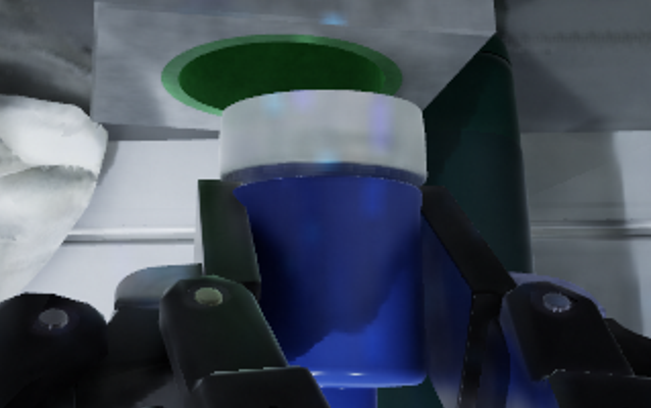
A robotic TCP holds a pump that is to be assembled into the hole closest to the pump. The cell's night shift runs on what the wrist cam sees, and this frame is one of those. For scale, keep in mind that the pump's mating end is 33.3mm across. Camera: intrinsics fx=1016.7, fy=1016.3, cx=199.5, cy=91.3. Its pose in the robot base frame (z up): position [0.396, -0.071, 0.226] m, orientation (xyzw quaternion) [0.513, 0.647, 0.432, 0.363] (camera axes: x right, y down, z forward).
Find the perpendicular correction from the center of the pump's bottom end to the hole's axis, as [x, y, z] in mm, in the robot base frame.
[2.7, -6.0, 0.0]
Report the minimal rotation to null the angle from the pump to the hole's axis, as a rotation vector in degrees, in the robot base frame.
[2, -5, 0]
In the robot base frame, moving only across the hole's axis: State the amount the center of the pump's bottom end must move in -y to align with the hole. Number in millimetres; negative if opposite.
6
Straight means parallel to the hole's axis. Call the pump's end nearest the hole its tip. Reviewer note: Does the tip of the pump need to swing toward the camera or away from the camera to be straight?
The tip needs to swing 5° away from the camera.
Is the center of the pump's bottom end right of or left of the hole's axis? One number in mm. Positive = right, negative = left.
7
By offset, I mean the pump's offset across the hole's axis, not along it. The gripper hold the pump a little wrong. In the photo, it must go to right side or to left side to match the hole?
Left side
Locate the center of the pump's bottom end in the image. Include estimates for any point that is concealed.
(320, 117)
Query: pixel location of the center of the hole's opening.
(280, 82)
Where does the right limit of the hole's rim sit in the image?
(385, 81)
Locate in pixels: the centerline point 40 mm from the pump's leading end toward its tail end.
(325, 369)
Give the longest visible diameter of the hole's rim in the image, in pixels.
206 px
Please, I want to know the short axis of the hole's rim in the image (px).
76 px
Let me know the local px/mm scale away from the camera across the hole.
2.2
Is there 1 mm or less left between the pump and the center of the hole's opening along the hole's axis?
no
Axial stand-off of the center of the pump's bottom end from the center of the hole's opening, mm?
6 mm
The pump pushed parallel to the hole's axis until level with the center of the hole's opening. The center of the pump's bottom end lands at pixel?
(320, 80)
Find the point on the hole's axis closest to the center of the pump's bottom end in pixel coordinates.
(280, 119)
